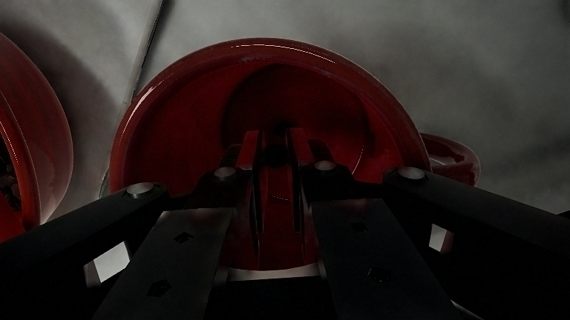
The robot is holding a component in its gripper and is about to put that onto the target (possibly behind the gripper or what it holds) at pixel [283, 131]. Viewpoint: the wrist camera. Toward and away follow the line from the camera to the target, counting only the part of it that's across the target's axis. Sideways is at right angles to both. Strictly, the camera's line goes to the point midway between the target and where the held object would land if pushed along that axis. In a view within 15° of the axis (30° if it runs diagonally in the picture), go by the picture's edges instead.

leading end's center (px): (277, 154)
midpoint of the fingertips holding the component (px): (276, 156)
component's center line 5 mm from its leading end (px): (276, 156)
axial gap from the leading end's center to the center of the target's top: 34 mm
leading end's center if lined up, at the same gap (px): (271, 153)
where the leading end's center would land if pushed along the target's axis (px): (288, 131)
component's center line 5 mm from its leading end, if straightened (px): (275, 158)
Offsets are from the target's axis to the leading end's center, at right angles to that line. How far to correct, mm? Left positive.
2 mm
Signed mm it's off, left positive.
-2 mm
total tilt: 11.0 degrees
